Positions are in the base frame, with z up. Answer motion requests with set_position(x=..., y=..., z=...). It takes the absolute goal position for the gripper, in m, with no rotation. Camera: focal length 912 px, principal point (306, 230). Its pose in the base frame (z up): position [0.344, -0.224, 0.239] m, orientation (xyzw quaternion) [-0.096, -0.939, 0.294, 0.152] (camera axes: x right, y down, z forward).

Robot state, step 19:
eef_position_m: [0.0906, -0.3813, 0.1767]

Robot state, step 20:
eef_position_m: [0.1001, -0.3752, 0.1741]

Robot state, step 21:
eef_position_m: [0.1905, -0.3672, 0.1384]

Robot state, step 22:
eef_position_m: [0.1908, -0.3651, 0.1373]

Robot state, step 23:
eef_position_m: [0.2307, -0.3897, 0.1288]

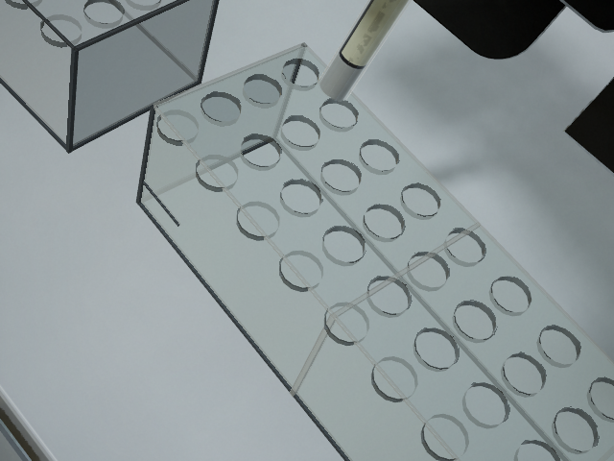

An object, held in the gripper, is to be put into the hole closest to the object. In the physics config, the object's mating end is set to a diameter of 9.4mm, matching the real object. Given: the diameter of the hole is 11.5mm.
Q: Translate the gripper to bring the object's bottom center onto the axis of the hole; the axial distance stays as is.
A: set_position(x=0.2353, y=-0.3912, z=0.1288)
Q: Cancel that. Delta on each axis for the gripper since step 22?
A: [0.0399, -0.0246, -0.0085]
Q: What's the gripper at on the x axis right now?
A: 0.2307 m
